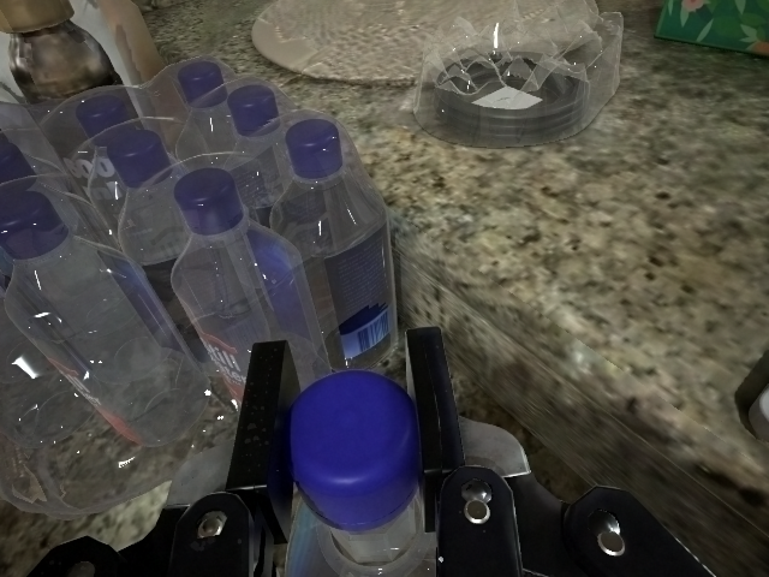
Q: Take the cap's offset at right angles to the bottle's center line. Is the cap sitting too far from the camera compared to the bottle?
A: Yes
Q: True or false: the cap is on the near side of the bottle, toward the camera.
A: False
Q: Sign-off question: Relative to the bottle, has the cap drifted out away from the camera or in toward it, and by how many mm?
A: Out away from the camera, 2 mm
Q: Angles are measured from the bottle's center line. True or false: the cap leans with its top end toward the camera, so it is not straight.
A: False
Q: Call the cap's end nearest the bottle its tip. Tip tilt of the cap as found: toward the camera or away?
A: As found, the tip is tilted 3° toward the camera.
